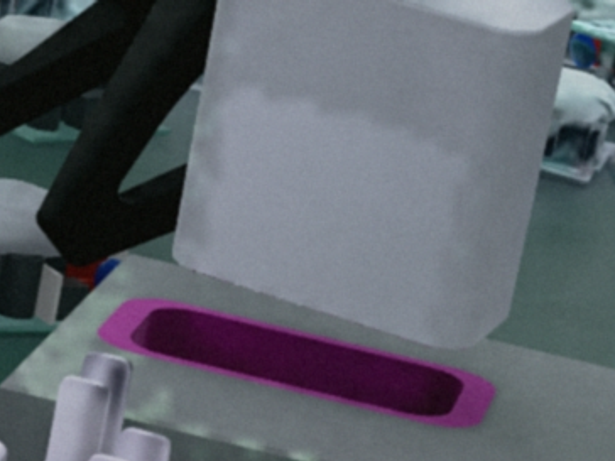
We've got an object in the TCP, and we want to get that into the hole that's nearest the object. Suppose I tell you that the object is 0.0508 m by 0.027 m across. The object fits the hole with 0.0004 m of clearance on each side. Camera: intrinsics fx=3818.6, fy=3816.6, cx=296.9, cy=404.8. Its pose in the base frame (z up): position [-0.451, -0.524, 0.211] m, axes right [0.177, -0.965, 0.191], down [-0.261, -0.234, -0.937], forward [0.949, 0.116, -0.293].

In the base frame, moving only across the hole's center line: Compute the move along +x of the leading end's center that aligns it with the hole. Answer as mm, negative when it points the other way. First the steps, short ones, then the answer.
Move right ≈ -4.0 mm, along [0.12, -0.99, 0.00]
Move to the far side ≈ 0.9 mm, along [0.99, 0.12, 0.00]
x: -4.0 × 0.12 + 0.9 × 0.99 = 0.4 mm
=> +0.4

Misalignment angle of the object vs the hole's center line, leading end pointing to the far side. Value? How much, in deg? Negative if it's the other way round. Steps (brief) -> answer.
If it were straight, the object would be seen about 75° from end-on
It's seen about 70° from end-on
Its top leans 75 - 70 = 5° to the near side, so its leading end points to the far side
=> +5

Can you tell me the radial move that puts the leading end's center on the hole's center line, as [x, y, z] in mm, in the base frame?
[0.4, 4.1, 0.0]

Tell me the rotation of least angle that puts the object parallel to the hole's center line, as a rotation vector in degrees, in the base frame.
[0, 5, 0]

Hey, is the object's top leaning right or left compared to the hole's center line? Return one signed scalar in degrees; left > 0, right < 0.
0

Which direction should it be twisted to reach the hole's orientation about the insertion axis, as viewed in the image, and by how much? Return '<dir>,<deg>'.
counterclockwise,11

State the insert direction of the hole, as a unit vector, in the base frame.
[0.00, 0.00, -1.00]
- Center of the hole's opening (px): [298, 360]
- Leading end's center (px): [339, 285]
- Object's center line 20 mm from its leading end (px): [363, 165]
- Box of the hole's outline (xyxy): [121, 302, 469, 422]
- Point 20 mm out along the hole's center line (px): [323, 240]
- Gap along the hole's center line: 13.6 mm
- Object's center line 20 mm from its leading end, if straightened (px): [365, 162]
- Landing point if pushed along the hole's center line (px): [323, 367]
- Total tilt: 5°
